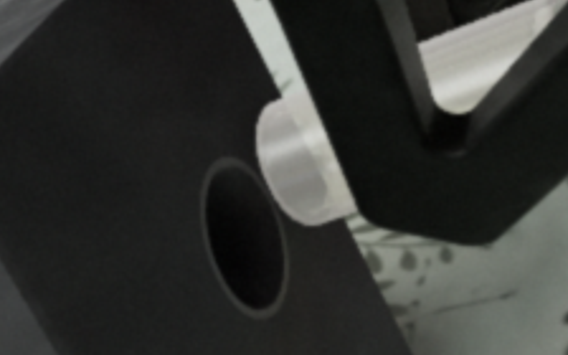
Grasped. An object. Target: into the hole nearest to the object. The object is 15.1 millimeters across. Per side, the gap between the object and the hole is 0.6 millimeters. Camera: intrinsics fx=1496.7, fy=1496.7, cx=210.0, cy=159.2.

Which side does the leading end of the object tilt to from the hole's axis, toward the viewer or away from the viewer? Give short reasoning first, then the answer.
Leading end at (295, 163)
20 mm back along its center line: (443, 108)
If it were straight, that would be at (452, 117)
The difference has a component of 5.3 px toward the viewer
At about 3.16 px/mm, that's 5.3 / 3.16 = 1.7 mm
Its back end leans asin(1.7 / 20) = 5° that way, so its leading end points away from the viewer
Answer: away
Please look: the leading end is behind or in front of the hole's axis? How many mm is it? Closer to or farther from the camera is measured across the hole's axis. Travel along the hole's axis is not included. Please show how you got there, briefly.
Leading end at (295, 163), hole at (246, 237)
Gap along the axis ≈ 3.0 mm
Pushed straight in, it lands at (272, 170)
Its miss has a component of 43.6 px away from the viewer
Scale that way ≈ 4.08 px/mm
Offset = 43.6 / 4.08 = 10.7 mm
Answer: behind, 10.7 mm
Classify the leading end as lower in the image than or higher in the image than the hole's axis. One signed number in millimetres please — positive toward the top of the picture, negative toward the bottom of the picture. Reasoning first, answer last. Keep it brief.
Leading end at (295, 163), hole at (246, 237)
Gap along the axis ≈ 3.0 mm
Pushed straight in, it lands at (272, 170)
Its miss has a component of 57.4 px toward the top of the picture
Scale that way ≈ 8.79 px/mm
Offset = 57.4 / 8.79 = 6.5 mm
Answer: 6.5
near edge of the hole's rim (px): (210, 248)
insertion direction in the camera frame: [-0.84, 0.25, 0.48]
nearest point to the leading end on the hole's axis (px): (269, 230)
